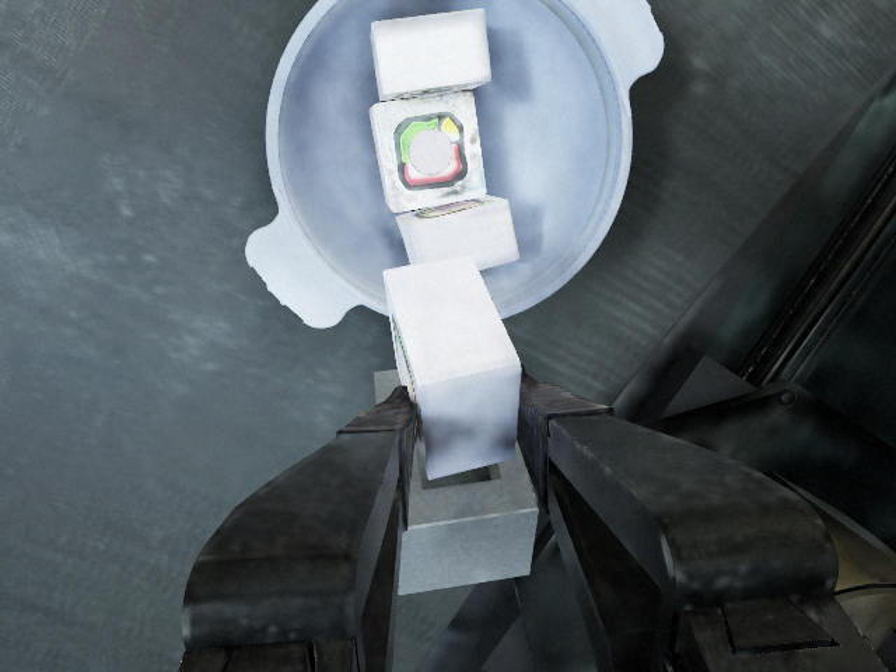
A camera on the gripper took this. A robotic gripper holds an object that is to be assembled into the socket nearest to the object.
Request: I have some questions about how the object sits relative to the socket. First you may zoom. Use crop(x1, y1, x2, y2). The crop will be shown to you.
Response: crop(280, 122, 830, 672)
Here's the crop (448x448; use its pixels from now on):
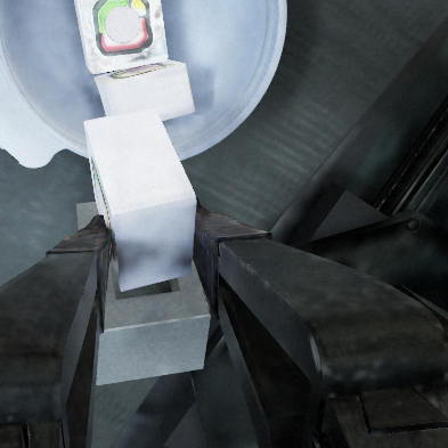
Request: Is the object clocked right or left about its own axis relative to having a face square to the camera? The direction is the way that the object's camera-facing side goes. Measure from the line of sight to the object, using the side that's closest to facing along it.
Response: right
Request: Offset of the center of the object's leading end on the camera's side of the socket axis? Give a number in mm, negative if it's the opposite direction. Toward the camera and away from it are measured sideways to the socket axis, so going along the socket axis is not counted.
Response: 19
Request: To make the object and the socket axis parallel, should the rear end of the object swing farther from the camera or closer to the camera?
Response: farther
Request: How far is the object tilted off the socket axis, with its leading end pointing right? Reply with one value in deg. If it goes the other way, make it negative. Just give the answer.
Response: 1
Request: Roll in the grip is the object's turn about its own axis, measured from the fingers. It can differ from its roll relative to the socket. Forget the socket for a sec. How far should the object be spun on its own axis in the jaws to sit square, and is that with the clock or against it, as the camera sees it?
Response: 11 degrees with the clock
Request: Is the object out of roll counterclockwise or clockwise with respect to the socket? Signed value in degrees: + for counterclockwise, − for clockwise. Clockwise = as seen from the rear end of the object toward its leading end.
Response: 6
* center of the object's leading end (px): (139, 235)
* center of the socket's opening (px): (139, 251)
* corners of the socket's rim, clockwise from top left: (103, 216), (160, 209), (181, 290), (114, 300)
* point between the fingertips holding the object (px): (146, 220)
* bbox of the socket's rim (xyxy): [103, 209, 181, 300]
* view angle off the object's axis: 36°
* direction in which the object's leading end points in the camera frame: [0.04, 0.68, 0.73]
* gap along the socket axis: 33 mm
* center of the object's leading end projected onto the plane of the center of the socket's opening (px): (141, 292)
